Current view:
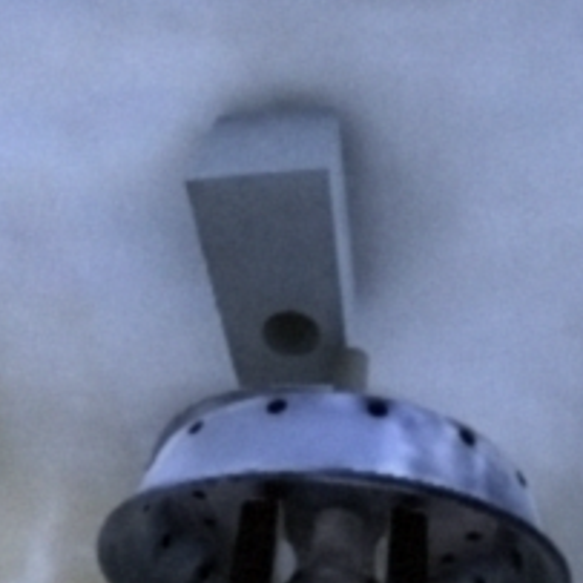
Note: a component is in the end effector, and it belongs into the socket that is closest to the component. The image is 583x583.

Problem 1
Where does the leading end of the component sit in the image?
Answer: (353, 356)
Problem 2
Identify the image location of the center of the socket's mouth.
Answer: (291, 334)
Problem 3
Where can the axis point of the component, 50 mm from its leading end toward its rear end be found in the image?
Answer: (335, 549)
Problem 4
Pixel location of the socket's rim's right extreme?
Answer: (321, 336)
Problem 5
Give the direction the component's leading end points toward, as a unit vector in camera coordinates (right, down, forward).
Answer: [0.10, -0.75, 0.66]
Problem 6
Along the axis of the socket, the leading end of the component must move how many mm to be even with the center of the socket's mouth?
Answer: 2.3 mm
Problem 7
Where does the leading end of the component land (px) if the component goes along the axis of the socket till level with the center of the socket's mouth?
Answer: (354, 349)
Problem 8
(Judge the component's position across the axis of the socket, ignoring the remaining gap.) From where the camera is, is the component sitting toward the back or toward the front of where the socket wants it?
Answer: back
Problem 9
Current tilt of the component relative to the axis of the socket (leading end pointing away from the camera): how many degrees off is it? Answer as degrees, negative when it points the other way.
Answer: -1.4
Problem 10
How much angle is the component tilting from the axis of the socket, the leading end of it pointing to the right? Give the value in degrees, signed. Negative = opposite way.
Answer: 1.9
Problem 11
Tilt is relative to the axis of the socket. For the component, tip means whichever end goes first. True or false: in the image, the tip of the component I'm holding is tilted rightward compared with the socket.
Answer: True
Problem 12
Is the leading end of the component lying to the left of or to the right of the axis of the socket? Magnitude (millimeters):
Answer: Right, 14.7 mm
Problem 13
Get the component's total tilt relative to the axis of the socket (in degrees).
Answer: 2.4°
